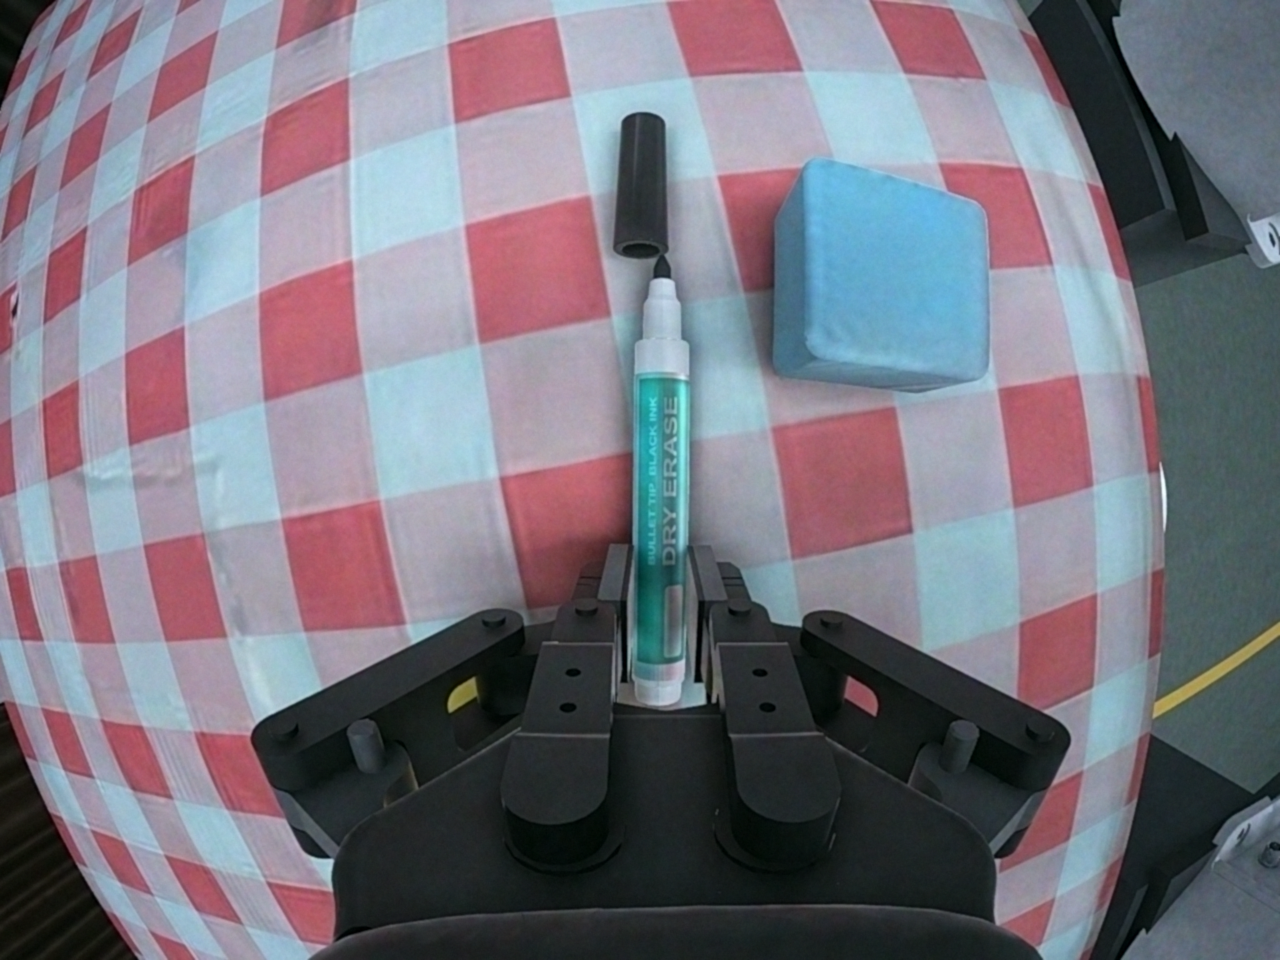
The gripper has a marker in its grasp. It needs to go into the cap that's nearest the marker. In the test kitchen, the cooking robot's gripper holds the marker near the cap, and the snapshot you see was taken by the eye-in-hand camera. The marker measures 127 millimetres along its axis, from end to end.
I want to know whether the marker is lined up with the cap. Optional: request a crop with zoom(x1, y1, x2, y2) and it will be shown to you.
zoom(560, 200, 700, 340)
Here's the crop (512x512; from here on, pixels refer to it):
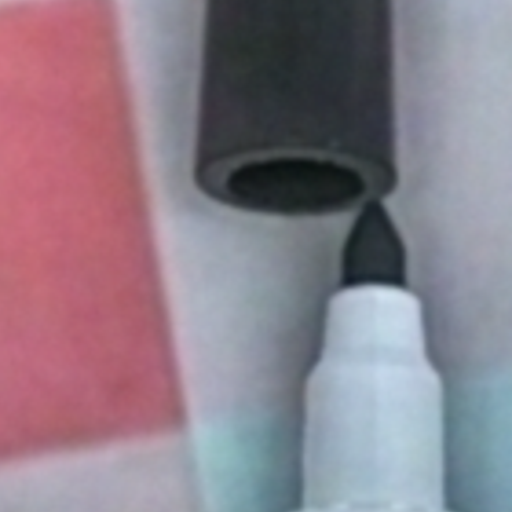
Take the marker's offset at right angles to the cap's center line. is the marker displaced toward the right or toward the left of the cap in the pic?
toward the right
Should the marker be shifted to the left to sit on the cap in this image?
Yes
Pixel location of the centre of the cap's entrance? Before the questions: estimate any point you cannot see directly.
[296, 183]
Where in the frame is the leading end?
[374, 201]
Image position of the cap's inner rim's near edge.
[295, 158]
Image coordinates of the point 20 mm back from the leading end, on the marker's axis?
[373, 444]
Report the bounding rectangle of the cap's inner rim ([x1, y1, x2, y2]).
[226, 158, 365, 206]
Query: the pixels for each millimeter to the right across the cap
12.8
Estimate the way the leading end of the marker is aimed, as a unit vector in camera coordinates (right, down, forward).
[0.01, -1.00, -0.03]
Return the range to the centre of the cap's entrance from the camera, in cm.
16.7 cm
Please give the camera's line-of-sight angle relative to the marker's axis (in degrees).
69°
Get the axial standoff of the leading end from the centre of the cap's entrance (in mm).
1.4 mm
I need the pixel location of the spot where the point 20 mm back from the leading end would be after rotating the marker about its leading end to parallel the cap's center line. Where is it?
[371, 445]
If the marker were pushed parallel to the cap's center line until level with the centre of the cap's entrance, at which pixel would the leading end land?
[374, 184]
